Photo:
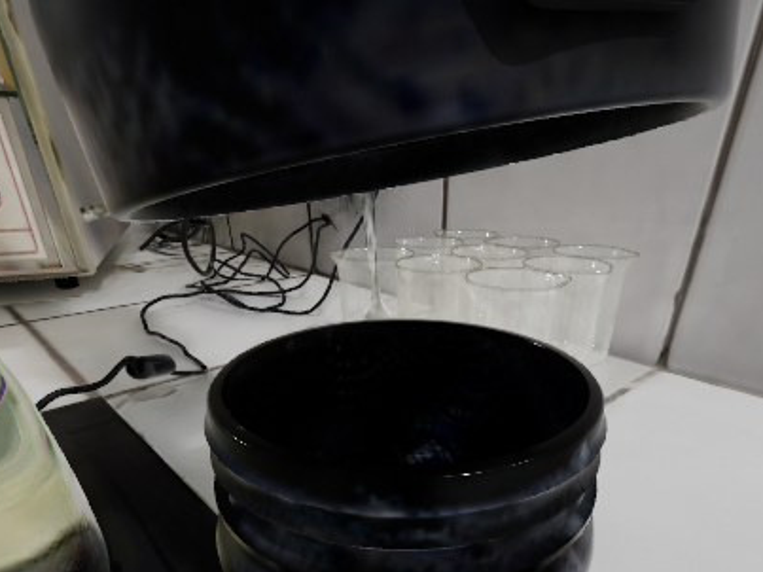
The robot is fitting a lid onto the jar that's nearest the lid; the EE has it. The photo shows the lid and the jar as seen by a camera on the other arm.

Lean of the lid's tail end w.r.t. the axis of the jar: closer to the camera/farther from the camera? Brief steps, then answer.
If it were straight, the lid would be seen about 88° from end-on
It's seen about 93° from end-on
Its tail end leans 93 - 88 = 5° farther from the camera, so its lower end points closer to the camera
Answer: farther

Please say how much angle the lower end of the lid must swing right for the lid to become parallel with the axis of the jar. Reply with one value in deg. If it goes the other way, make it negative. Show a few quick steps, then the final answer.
Lower end at (407, 173)
10 mm back along its center line: (392, 70)
If it were straight, that would be at (407, 67)
The difference has a component of 15.4 px left
At about 9.15 px/mm, that's 15.4 / 9.15 = 1.7 mm
Its tail end leans asin(1.7 / 10) = 10° that way, so its lower end points right
Answer: -10

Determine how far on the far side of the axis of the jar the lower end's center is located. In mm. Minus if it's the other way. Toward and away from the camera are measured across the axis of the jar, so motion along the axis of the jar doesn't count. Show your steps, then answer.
Lower end at (407, 173), jar at (405, 370)
Gap along the axis ≈ 26.1 mm
Pushed straight on, it lands at (407, 377)
Its miss has a component of 6.8 px closer to the camera
Scale that way ≈ 2.58 px/mm
Offset = 6.8 / 2.58 = 2.6 mm
Answer: -2.6

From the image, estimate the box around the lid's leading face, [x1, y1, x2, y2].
[112, 96, 729, 223]

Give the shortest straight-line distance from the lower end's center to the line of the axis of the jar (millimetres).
2.6
